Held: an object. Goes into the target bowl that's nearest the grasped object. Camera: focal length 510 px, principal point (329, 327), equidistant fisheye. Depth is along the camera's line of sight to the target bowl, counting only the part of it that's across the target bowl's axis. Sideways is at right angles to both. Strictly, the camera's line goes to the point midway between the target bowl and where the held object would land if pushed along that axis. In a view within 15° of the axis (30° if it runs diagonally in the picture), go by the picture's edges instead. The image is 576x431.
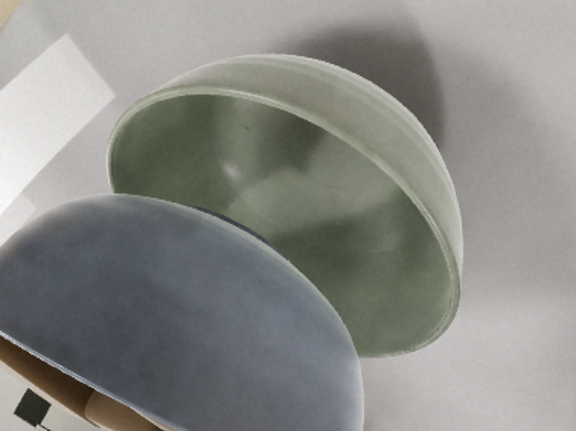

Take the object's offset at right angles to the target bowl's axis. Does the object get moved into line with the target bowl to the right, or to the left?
right

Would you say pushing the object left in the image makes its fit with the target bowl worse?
Yes

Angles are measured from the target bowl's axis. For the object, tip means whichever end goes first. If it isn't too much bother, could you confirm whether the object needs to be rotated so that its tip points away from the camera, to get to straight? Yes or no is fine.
Yes

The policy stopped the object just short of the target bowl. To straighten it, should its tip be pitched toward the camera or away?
Its tip should be pitched away from the camera.

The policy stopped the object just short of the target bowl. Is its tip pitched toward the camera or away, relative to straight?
Its tip is pitched toward the camera.
